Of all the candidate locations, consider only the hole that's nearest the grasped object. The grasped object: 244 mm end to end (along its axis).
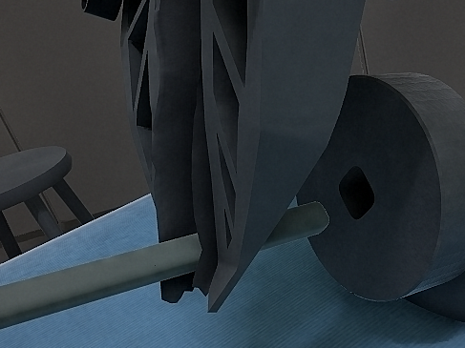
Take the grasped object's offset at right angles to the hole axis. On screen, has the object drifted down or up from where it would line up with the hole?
Down

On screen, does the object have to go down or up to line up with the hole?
Up

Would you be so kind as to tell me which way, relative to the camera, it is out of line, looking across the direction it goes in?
Toward the camera

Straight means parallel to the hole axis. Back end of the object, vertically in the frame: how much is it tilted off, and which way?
3.0°, down
